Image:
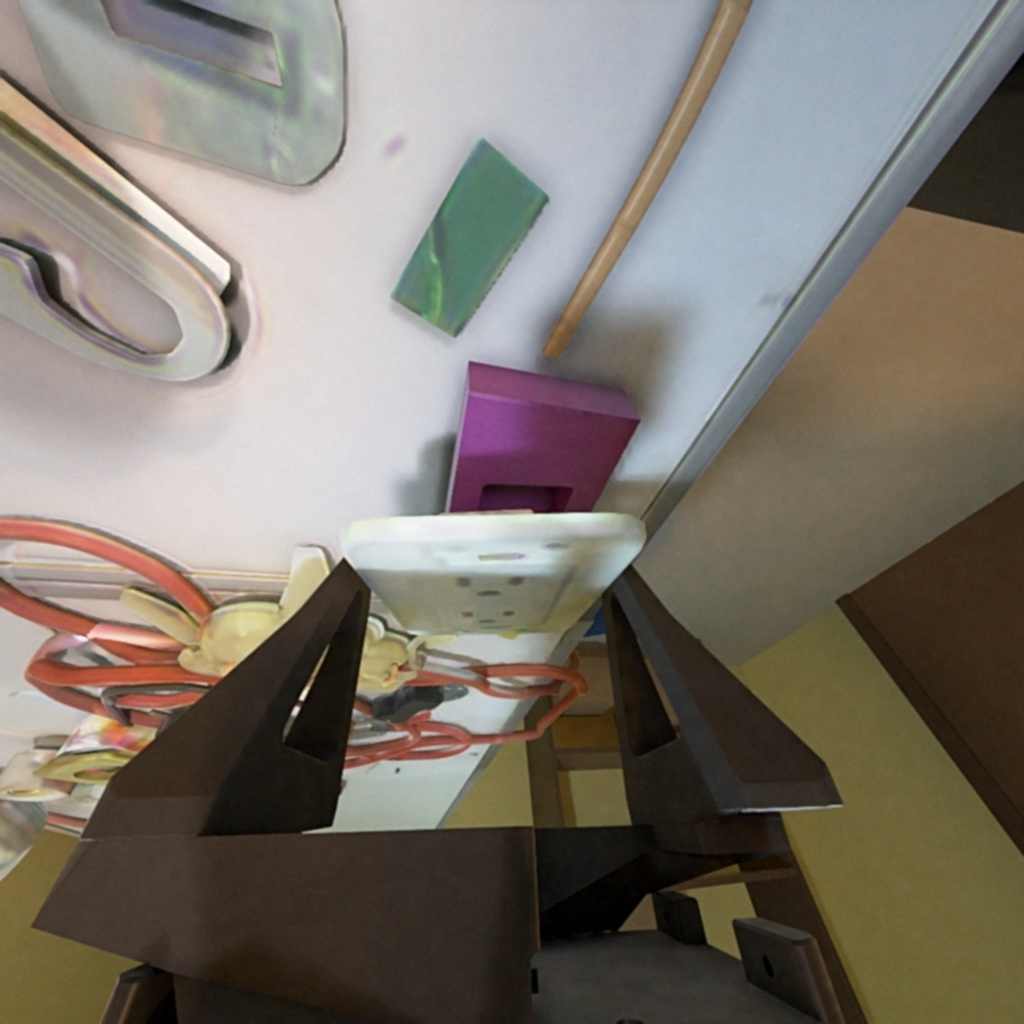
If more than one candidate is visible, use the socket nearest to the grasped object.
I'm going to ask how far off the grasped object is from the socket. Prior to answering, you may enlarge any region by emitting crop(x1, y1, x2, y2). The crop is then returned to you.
crop(340, 350, 600, 610)
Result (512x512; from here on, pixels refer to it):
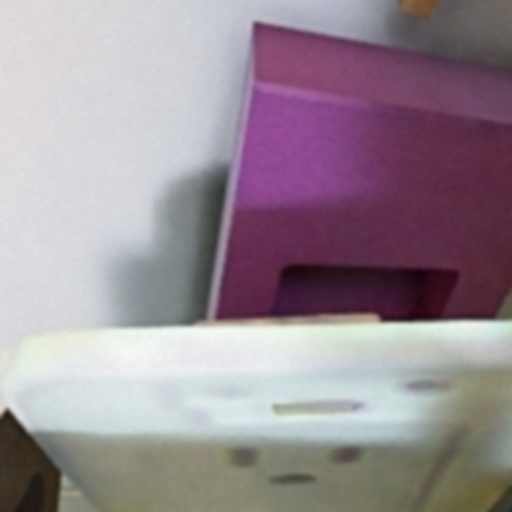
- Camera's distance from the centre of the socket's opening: 16.9 cm
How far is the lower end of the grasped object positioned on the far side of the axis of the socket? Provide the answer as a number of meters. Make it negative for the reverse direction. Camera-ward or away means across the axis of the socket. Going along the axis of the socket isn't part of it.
-0.0072
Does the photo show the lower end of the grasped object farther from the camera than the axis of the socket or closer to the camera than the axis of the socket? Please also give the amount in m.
0.0072 m closer
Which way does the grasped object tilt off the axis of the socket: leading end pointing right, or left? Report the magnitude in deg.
5° right
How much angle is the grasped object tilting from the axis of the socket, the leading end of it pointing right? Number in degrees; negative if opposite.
5
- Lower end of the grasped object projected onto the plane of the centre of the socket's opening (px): [285, 350]
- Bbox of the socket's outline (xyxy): [240, 263, 458, 449]
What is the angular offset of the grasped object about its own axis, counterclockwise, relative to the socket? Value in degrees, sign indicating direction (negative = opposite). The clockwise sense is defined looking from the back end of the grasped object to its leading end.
11
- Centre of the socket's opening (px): [336, 368]
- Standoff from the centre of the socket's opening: 0.0096 m
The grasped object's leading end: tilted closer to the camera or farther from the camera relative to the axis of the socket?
Closer
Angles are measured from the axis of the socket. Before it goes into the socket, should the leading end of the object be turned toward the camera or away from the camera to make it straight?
away
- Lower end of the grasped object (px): [286, 385]
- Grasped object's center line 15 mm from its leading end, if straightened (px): [289, 447]
